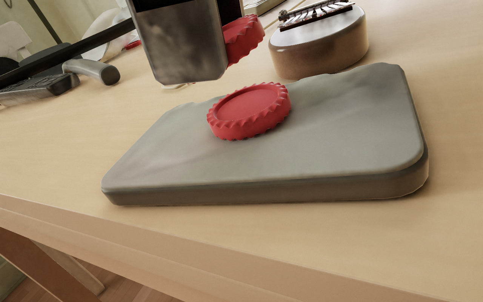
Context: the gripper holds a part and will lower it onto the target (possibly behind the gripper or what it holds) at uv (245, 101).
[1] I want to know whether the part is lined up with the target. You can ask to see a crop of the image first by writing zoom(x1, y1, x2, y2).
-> zoom(160, 10, 340, 190)
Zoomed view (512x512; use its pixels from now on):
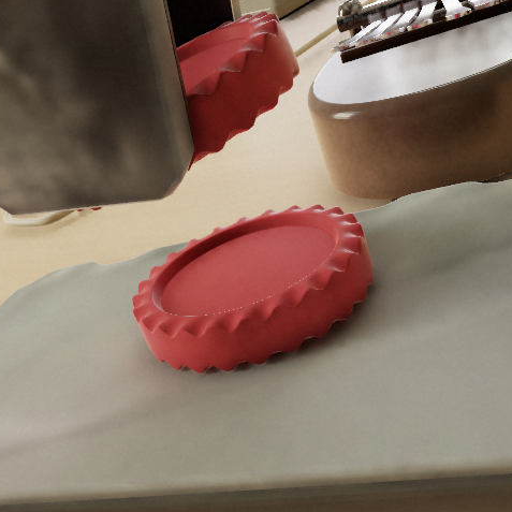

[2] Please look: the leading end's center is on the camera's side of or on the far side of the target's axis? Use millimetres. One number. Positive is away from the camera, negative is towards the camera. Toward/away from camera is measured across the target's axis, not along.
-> 0

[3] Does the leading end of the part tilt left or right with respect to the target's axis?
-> right

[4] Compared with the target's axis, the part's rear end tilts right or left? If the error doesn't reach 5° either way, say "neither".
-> left
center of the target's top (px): (242, 260)
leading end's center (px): (180, 134)
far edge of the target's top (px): (227, 221)
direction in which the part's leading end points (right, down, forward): [0.47, 0.72, 0.51]
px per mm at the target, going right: 7.6
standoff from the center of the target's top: 18 mm
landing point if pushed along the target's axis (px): (231, 266)
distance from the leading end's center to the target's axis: 2 mm
